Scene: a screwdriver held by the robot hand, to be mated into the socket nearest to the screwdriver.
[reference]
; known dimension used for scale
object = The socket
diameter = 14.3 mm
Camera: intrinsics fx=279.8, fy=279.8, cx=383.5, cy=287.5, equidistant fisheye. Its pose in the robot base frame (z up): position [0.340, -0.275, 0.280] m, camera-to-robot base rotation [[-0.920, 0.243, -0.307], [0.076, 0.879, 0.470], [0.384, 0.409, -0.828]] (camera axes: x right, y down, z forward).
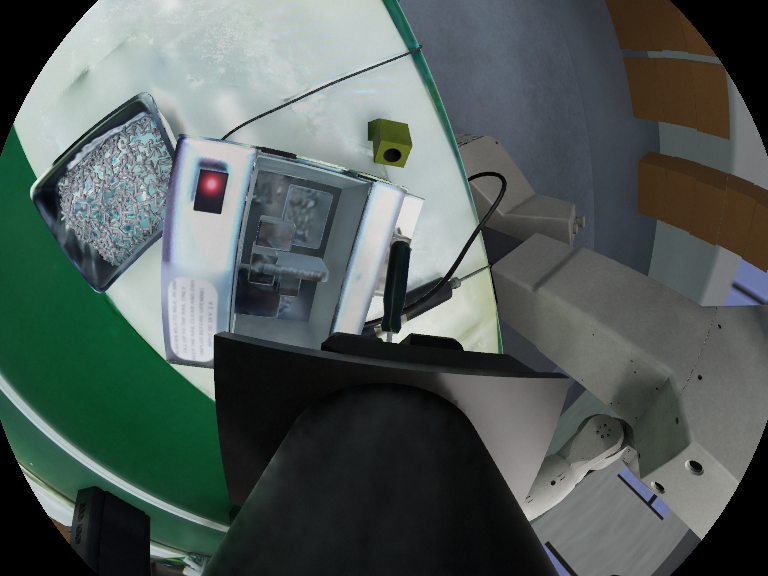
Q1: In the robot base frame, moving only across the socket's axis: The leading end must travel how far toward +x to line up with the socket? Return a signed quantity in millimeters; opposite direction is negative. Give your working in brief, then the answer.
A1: Move to the right ≈ 0.5 mm, along [-0.91, -0.04, 0.41]
Move away from the viewer ≈ -3.1 mm, along [-0.27, 0.80, -0.53]
x: 0.5 × -0.91 + -3.1 × -0.27 = 0.4 mm
Answer: 0.4
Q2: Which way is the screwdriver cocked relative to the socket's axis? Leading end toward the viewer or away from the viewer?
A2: Toward
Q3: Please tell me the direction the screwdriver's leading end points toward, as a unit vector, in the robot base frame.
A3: [-0.44, -0.69, -0.58]
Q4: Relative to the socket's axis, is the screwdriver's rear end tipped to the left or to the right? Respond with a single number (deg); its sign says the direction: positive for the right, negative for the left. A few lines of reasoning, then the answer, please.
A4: Leading end at (401, 242)
50 mm back along its center line: (392, 317)
If it were straight, that would be at (407, 314)
The difference has a component of 15.9 px to the left
At about 1.69 px/mm, that's 15.9 / 1.69 = 9.4 mm
Its rear end leans asin(9.4 / 50) = 11° that way, so its leading end points to the right
Answer: -11
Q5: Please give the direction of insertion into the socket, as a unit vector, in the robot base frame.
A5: [-0.31, -0.59, -0.74]
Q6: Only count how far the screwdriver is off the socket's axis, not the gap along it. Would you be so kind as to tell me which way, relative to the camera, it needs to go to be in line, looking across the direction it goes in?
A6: Toward the camera
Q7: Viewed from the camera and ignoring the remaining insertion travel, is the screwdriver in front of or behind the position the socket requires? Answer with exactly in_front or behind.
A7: behind
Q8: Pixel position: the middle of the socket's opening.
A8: (392, 155)
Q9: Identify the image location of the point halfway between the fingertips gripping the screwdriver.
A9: (385, 365)
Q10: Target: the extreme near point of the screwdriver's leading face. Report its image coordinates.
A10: (400, 238)
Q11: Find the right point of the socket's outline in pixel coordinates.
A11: (400, 154)
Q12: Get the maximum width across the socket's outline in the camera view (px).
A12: 17 px
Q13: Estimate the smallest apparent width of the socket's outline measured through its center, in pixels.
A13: 13 px
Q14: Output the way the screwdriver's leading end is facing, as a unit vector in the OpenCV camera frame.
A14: [0.13, -0.95, 0.29]
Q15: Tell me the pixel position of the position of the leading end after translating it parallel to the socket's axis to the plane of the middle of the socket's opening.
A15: (392, 158)
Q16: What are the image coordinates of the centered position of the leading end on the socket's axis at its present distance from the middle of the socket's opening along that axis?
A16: (401, 240)
